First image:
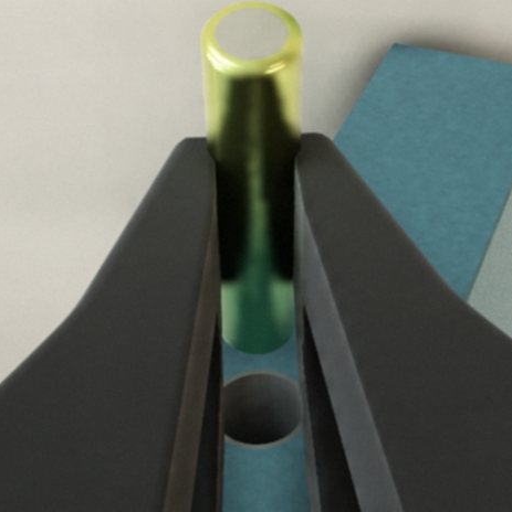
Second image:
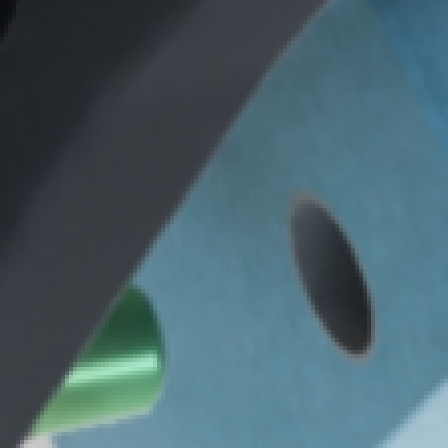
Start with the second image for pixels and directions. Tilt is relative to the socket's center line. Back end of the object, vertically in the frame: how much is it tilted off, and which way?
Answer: 10.0°, up
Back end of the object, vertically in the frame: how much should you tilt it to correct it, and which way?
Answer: 10.0°, down
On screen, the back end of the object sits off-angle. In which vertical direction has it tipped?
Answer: Up
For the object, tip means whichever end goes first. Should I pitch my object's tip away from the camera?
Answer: No.
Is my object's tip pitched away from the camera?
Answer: Yes.
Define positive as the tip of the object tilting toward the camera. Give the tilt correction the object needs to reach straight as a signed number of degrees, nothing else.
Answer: 11.1
